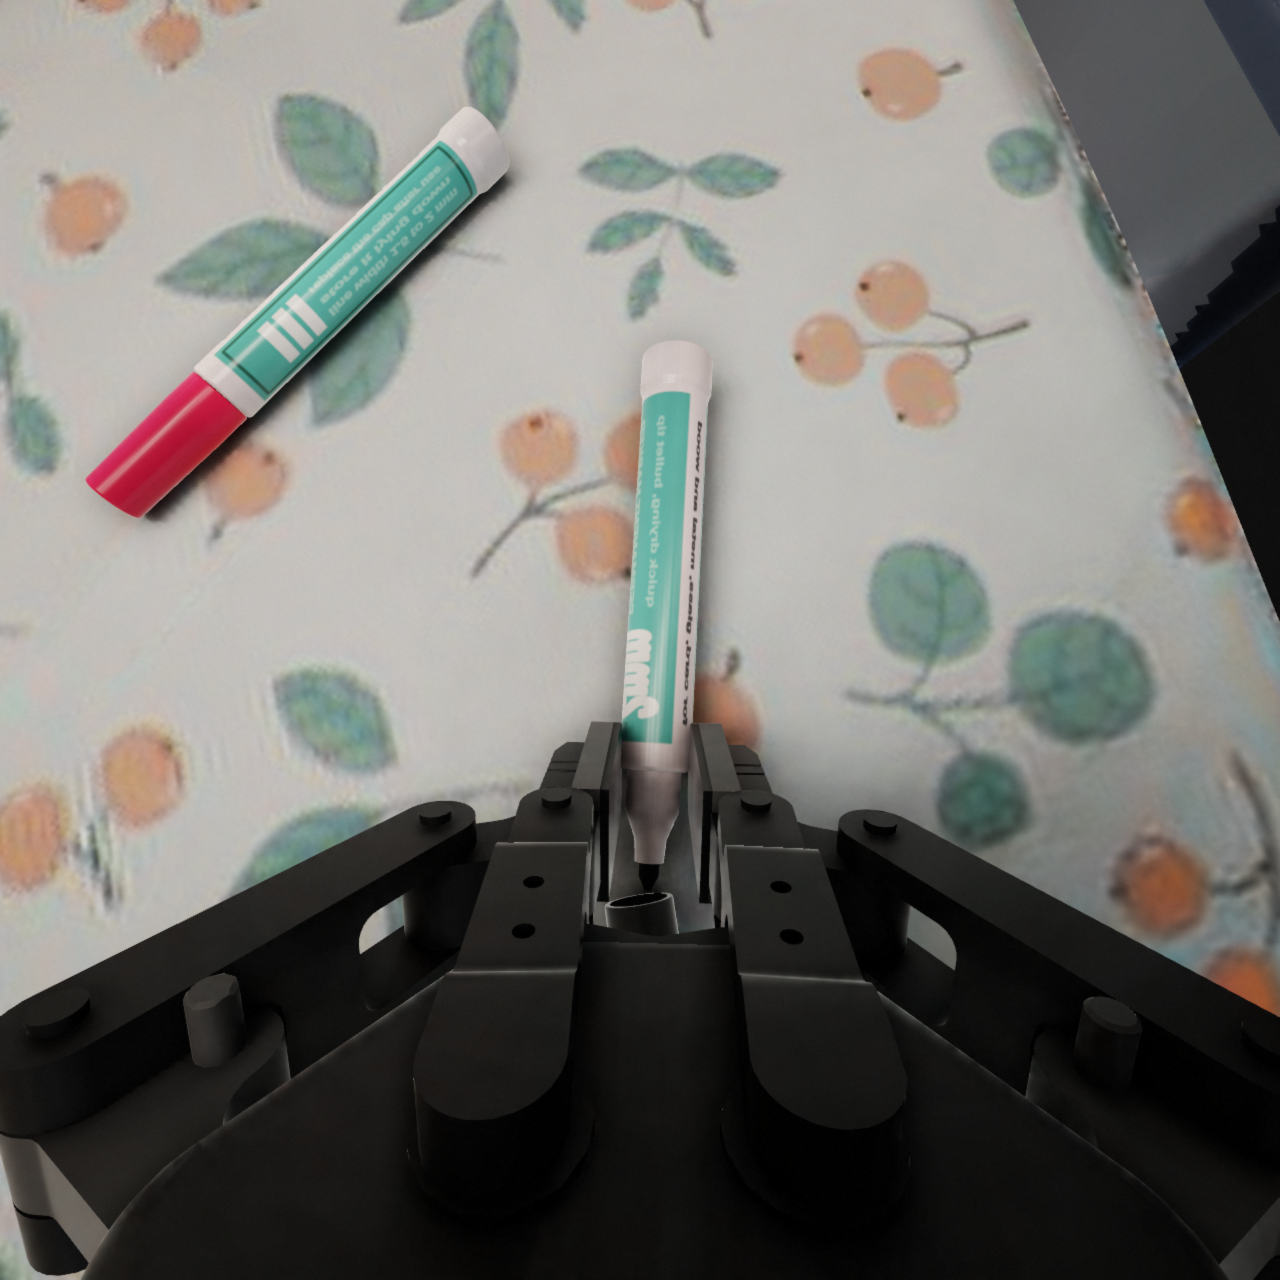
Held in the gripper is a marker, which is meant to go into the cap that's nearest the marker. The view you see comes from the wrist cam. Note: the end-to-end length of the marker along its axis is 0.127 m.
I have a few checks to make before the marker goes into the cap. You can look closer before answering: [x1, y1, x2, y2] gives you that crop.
[530, 740, 730, 940]
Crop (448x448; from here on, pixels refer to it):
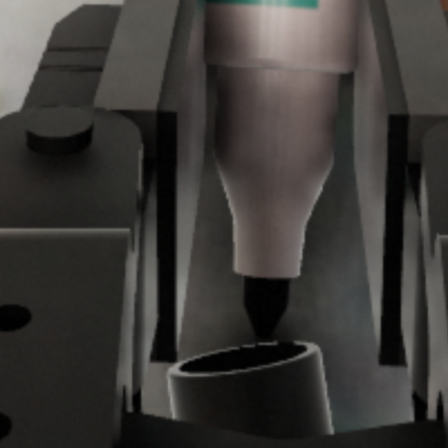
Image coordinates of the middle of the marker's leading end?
[263, 335]
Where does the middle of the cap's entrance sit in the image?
[243, 358]
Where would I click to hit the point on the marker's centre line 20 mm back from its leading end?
[275, 128]
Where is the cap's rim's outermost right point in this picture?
[308, 347]
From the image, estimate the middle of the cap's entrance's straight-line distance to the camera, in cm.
16.2 cm
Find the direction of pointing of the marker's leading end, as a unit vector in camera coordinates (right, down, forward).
[-0.06, 0.99, -0.16]
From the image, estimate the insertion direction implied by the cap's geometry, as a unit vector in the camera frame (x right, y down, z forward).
[0.15, 0.97, -0.20]
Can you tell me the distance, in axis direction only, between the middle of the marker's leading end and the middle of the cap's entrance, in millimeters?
1.8
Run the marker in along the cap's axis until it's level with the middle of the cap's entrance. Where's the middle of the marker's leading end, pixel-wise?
[266, 354]
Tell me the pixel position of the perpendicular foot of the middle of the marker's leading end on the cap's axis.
[240, 339]
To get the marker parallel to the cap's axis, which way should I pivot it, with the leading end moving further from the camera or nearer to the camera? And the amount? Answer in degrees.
3° nearer
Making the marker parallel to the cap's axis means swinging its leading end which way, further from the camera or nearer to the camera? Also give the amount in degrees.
3° nearer
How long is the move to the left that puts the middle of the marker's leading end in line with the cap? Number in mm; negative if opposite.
2.3
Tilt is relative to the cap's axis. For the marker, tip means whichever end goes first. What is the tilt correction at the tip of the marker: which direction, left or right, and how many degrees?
Right, 12°
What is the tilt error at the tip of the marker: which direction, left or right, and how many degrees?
Left, 12°
